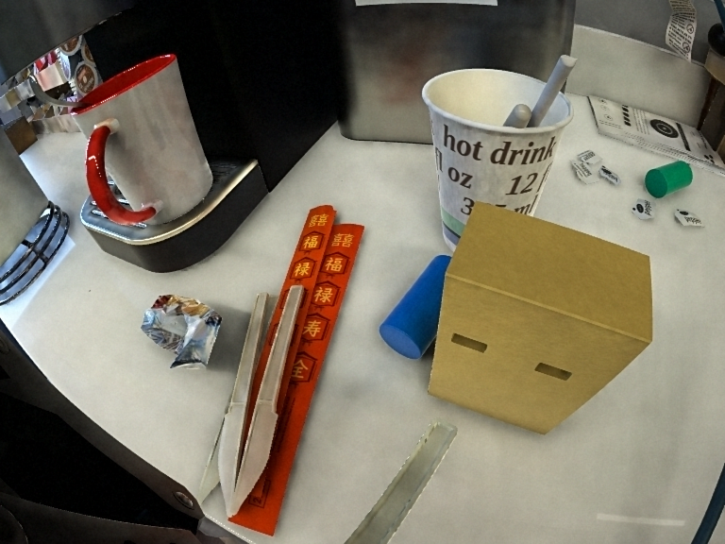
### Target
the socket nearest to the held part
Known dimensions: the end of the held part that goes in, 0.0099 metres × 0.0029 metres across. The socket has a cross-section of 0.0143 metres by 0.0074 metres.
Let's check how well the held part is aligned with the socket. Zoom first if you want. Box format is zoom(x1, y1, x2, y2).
zoom(330, 290, 570, 530)
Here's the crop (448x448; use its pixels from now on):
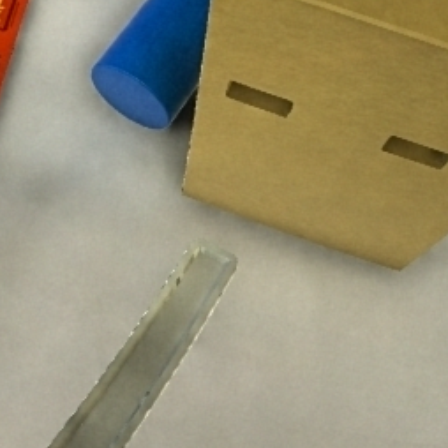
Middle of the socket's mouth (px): (259, 99)
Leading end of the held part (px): (218, 249)
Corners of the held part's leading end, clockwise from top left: (195, 235), (241, 258), (240, 263), (195, 240)
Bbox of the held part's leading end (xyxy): [195, 235, 241, 263]
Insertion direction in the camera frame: [0.45, -0.72, 0.53]
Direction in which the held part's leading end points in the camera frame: [0.57, -0.65, 0.50]
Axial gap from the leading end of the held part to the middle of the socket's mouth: 34 mm
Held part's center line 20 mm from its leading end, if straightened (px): (173, 349)
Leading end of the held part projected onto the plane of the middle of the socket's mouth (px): (277, 96)
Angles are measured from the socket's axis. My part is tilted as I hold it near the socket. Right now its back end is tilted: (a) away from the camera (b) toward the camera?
b
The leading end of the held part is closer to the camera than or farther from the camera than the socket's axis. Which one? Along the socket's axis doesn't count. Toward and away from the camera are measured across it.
Closer
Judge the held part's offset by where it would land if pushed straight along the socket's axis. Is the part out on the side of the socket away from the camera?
No
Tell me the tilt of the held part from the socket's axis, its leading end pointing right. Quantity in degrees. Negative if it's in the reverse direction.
8
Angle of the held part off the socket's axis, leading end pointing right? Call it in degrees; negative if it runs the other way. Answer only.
8
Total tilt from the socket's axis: 8°
